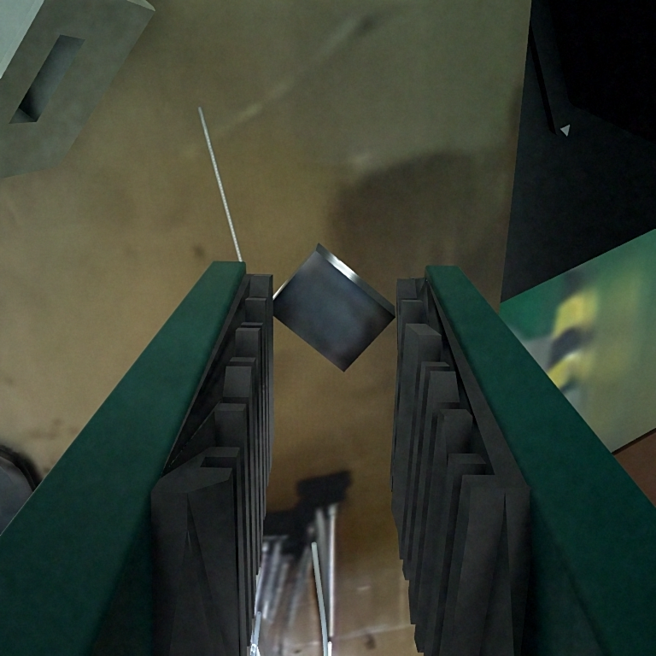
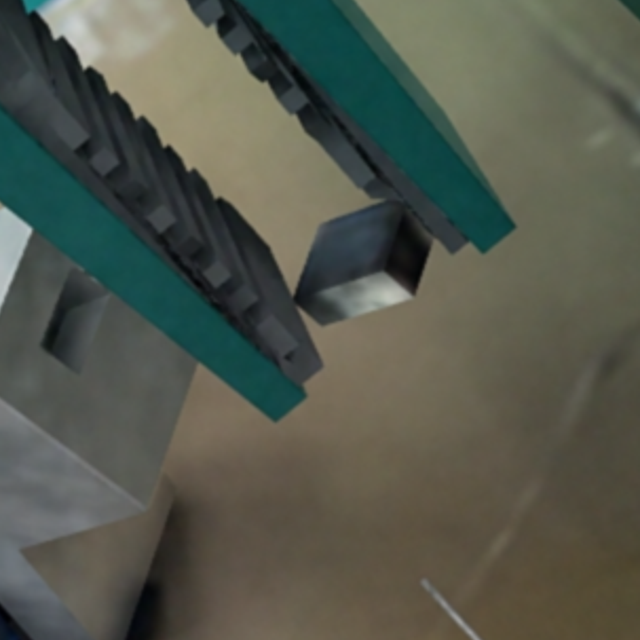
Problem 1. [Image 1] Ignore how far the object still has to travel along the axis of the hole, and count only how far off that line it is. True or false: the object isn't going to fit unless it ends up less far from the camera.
True
